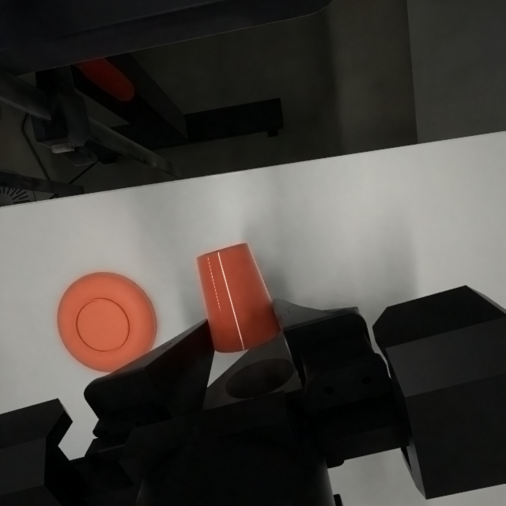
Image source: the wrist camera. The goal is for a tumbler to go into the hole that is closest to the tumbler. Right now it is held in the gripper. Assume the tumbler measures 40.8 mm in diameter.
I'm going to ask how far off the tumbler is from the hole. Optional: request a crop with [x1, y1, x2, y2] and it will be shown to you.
[120, 190, 330, 400]
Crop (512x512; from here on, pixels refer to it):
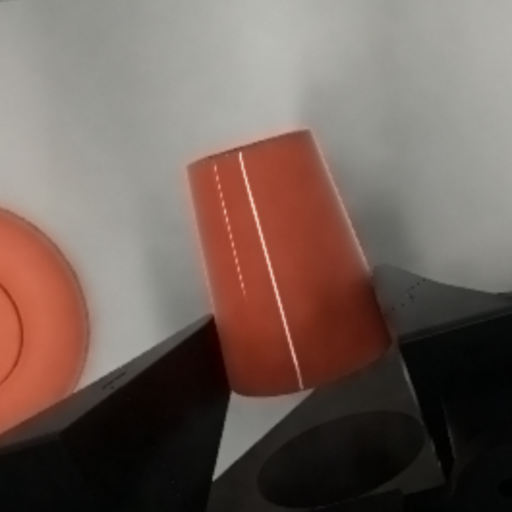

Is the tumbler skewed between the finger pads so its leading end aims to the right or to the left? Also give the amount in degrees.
1° left

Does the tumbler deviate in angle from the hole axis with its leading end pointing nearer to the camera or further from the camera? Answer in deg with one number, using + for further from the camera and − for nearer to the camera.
-1

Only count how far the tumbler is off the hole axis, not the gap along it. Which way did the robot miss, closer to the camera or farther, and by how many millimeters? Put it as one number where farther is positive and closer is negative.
+2.4 mm

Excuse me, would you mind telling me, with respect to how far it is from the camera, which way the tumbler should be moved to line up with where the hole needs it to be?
Nearer the camera
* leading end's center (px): [312, 358]
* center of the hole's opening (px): [340, 454]
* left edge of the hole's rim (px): [256, 484]
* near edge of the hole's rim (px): [354, 497]
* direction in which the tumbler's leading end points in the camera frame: [0.28, 0.96, 0.06]
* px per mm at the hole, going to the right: 4.2
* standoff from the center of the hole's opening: 23.7 mm
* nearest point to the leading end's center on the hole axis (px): [311, 361]
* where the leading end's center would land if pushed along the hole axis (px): [341, 449]
